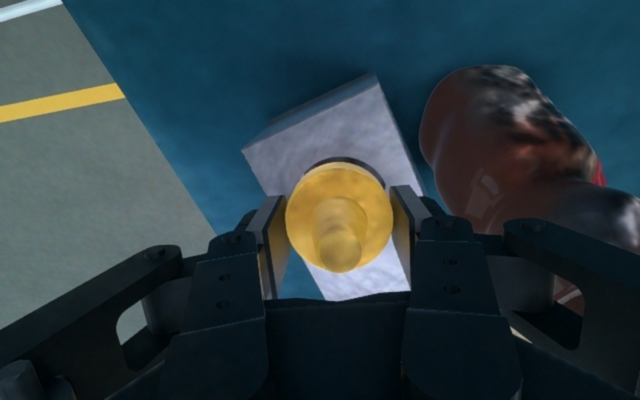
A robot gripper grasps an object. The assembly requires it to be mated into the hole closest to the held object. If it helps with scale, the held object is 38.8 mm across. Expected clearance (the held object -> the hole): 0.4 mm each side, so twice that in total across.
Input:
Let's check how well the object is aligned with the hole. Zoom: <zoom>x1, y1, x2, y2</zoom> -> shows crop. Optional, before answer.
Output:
<zoom>260, 130, 460, 330</zoom>
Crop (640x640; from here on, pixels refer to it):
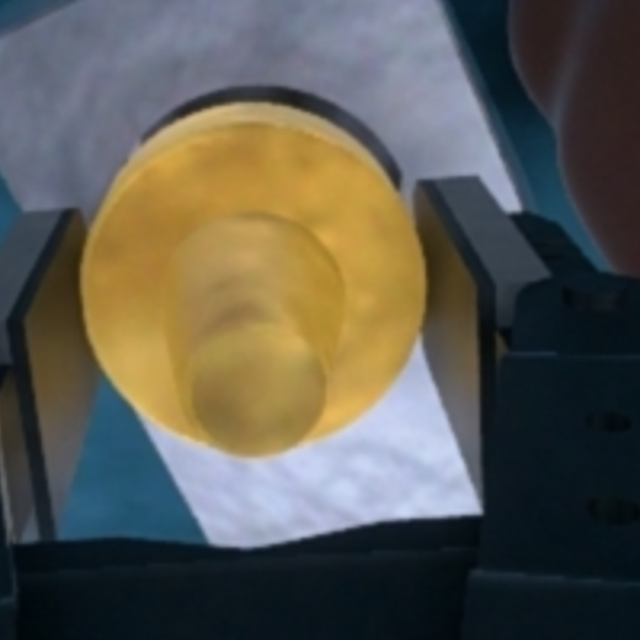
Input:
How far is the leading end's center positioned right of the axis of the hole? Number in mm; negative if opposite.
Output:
-0.6
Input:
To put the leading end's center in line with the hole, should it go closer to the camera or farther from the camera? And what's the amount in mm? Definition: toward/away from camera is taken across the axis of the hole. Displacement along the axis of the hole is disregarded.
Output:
Farther, 0.1 mm
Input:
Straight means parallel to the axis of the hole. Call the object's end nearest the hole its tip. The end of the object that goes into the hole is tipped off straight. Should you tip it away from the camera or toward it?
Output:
toward
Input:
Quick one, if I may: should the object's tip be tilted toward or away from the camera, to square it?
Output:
Toward
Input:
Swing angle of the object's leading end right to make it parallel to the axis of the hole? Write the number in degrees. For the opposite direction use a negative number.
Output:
+3
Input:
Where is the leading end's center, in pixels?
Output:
(251, 255)
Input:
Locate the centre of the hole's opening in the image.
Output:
(259, 232)
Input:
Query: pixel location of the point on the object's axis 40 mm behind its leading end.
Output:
(252, 374)
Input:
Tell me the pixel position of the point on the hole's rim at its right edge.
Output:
(411, 256)
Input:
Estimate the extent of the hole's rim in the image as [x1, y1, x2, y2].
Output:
[110, 86, 413, 365]
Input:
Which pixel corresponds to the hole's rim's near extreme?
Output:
(282, 86)
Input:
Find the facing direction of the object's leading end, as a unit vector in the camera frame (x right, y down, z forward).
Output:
[0.04, -0.25, 0.97]
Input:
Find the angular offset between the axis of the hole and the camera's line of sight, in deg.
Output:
23°
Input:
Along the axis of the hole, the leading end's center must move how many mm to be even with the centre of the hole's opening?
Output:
7.7 mm
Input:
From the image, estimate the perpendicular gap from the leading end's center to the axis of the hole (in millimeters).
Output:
0.6 mm
